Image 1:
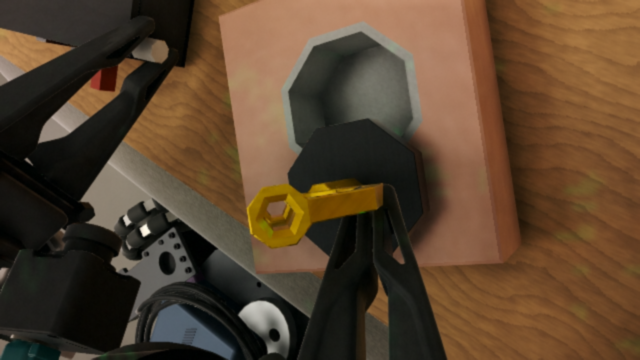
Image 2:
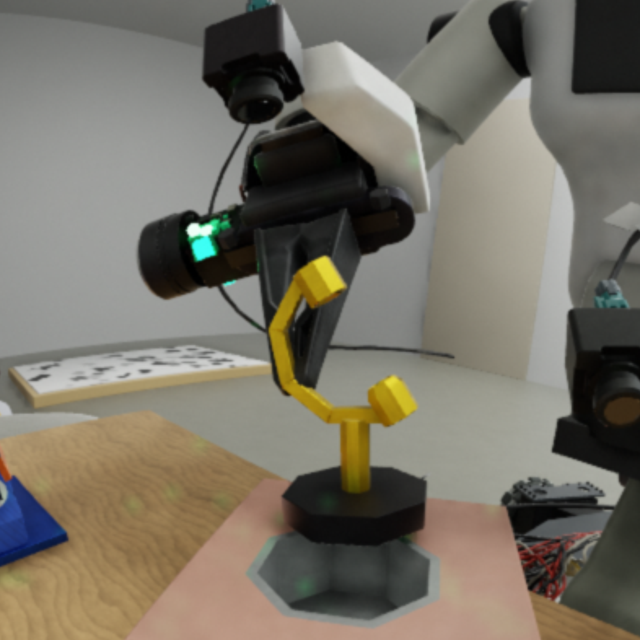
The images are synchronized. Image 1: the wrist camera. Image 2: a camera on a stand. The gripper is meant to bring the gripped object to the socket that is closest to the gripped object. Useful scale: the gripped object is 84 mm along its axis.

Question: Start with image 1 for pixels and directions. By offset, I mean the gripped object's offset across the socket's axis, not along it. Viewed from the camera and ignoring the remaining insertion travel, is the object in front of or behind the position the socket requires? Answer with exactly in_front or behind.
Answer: in_front
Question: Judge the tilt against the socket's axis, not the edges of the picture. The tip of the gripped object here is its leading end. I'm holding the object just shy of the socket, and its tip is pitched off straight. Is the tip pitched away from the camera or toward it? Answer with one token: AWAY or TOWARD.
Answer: AWAY
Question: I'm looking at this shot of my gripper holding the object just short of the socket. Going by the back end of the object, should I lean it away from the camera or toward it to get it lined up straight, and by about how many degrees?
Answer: Away from the camera, 5°
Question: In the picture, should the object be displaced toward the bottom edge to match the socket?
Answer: No
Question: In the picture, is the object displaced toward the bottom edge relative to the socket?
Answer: Yes
